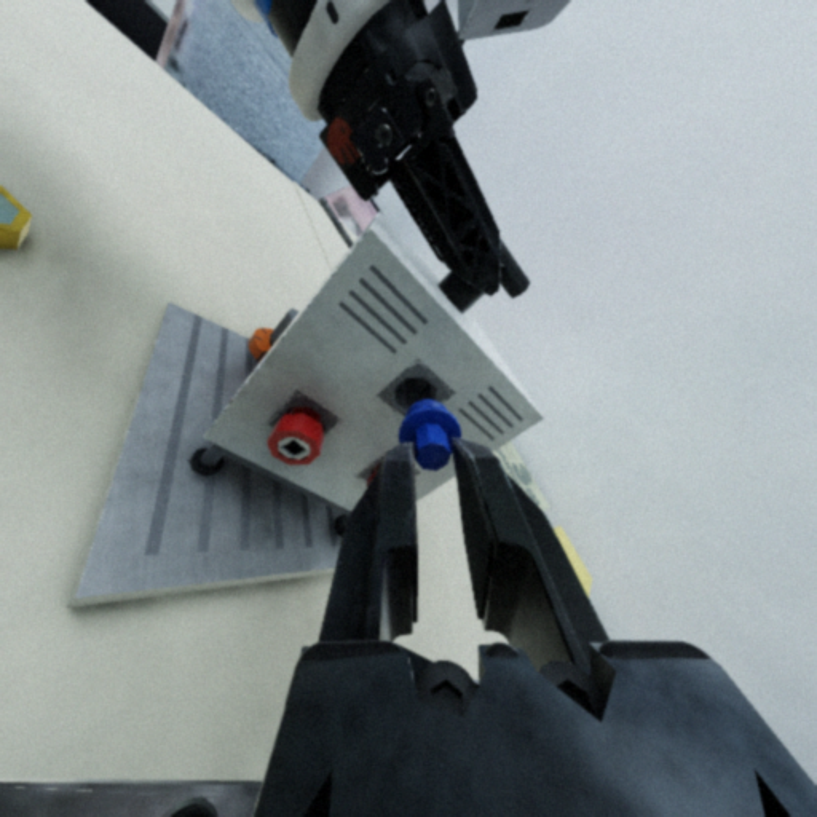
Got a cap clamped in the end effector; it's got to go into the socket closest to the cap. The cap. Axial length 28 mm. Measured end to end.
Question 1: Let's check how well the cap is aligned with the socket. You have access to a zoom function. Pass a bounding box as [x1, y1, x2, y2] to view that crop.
[310, 320, 470, 480]
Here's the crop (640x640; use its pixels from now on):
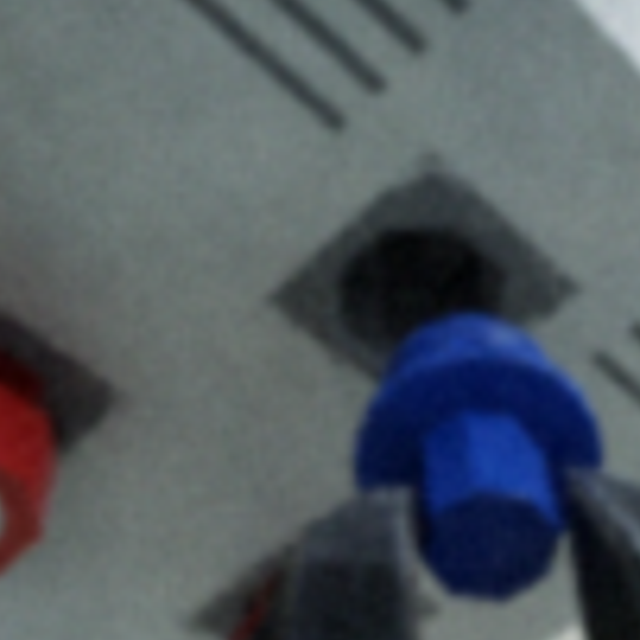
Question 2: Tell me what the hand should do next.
Swing the cap's rear end 10° away from the viewer, pivoting on its leading end. Move the cap 3.9 mm to the left and 2.7 mm away from the viewer. Then slide it straight in.
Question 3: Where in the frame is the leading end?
[465, 386]
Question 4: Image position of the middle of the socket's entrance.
[416, 300]
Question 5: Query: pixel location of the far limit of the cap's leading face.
[475, 456]
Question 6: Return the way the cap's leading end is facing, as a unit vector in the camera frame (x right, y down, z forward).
[-0.02, -0.45, 0.89]
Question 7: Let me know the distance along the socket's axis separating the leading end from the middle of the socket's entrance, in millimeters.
21.3 mm
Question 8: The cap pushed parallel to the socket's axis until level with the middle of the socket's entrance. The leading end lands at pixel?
[446, 276]
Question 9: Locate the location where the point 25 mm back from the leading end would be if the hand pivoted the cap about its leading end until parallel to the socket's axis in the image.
[496, 564]
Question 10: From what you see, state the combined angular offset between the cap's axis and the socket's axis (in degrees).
10°
